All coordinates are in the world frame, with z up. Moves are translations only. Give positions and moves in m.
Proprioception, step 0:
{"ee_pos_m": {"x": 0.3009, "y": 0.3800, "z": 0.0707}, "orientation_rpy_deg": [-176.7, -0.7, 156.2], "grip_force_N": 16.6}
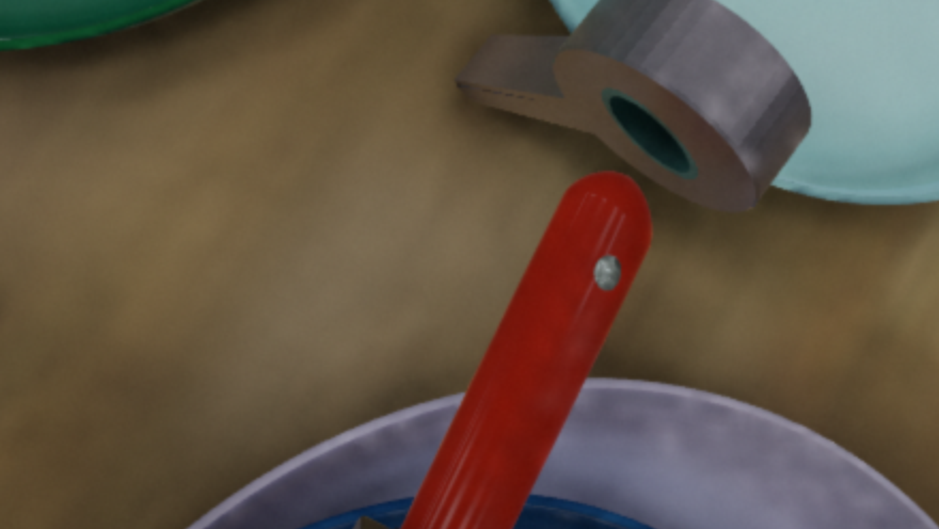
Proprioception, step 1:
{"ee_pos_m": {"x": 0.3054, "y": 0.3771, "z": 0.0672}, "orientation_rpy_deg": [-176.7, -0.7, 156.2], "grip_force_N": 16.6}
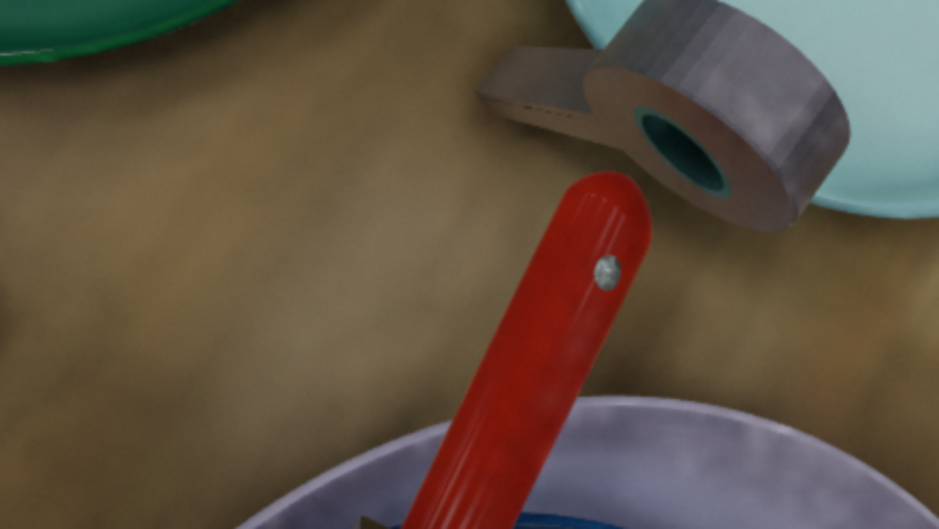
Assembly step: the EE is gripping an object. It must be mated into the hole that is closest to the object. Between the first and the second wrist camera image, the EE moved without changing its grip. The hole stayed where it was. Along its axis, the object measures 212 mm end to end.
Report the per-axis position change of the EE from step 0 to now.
{"x": 0.0045, "y": -0.0029, "z": -0.0035}

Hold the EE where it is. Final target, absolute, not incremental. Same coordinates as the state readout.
{"x": 0.3054, "y": 0.3771, "z": 0.0672}
